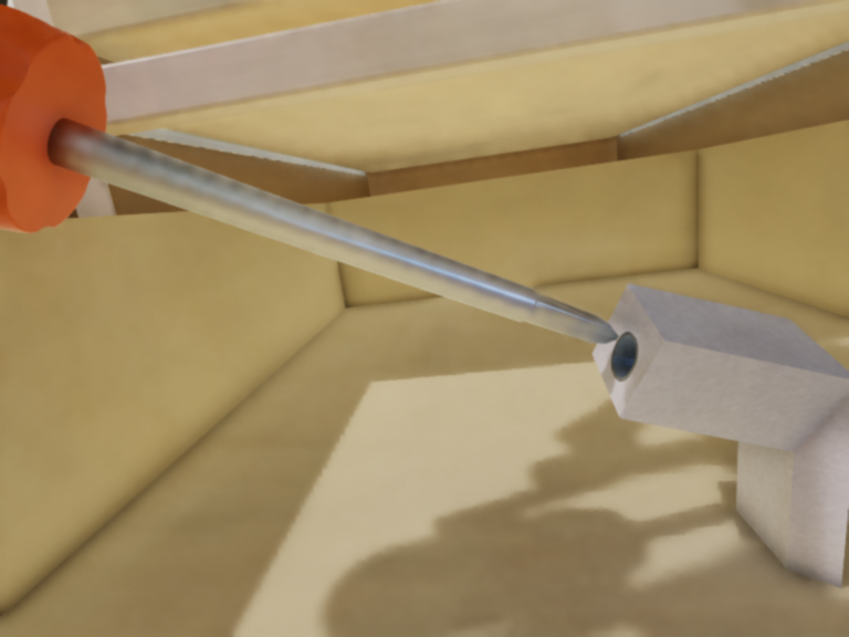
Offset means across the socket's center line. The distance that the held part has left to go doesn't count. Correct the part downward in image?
Yes

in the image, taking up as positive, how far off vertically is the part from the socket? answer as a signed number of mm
+3.5 mm

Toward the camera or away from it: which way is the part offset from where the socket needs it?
Away

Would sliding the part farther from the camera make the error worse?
Yes

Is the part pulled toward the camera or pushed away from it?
pushed

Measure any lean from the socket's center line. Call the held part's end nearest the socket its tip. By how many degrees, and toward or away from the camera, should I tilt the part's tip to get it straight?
12.2 degrees, toward the camera.

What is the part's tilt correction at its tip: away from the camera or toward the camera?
The tip needs 12.2° toward the camera.

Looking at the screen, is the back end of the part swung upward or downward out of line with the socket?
upward
